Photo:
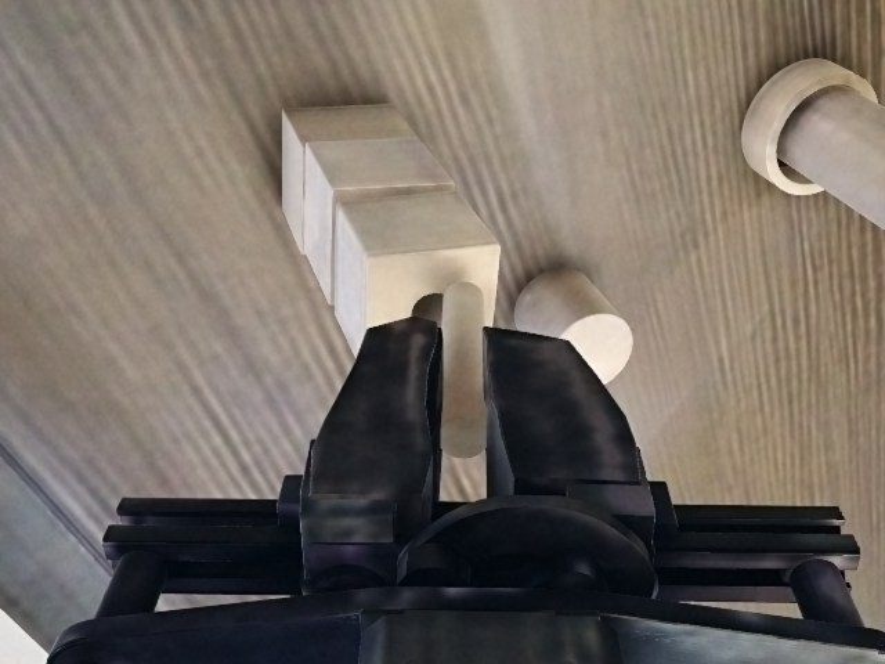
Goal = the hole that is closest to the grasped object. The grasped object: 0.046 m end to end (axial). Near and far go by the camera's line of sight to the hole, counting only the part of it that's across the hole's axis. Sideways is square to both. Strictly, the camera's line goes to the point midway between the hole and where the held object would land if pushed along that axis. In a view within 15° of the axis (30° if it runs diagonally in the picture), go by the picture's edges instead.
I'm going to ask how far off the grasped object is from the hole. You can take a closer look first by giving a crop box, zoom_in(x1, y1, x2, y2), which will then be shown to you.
zoom_in(360, 220, 550, 410)
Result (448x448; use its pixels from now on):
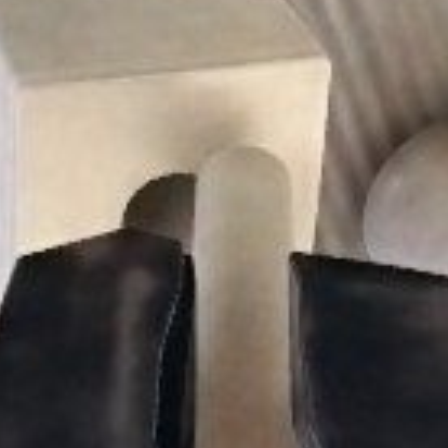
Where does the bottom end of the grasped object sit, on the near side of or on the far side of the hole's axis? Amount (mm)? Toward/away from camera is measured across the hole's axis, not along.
Near side, 2.9 mm
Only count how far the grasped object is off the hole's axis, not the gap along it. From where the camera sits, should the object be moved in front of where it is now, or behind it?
behind
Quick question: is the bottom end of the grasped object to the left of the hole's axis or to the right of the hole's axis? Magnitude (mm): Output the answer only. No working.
Right, 7.0 mm
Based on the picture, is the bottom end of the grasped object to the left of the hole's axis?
No
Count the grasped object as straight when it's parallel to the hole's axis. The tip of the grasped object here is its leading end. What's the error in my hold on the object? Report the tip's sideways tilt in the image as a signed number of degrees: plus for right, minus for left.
17°
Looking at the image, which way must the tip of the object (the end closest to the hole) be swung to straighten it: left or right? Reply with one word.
left
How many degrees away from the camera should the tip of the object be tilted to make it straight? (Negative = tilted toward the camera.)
-11°
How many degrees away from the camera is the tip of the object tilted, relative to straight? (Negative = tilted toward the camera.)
11°
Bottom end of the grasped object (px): x=244, y=186
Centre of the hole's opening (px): x=171, y=218
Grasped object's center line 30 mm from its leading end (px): x=243, y=384
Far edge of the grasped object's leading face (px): x=265, y=224
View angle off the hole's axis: 37 degrees
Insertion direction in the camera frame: [-0.32, -0.53, 0.78]
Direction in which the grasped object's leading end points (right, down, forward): [0.02, -0.53, 0.85]
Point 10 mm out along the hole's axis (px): x=207, y=278
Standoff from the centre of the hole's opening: 5.6 mm
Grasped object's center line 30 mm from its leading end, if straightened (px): x=374, y=383
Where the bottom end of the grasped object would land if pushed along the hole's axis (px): x=223, y=154
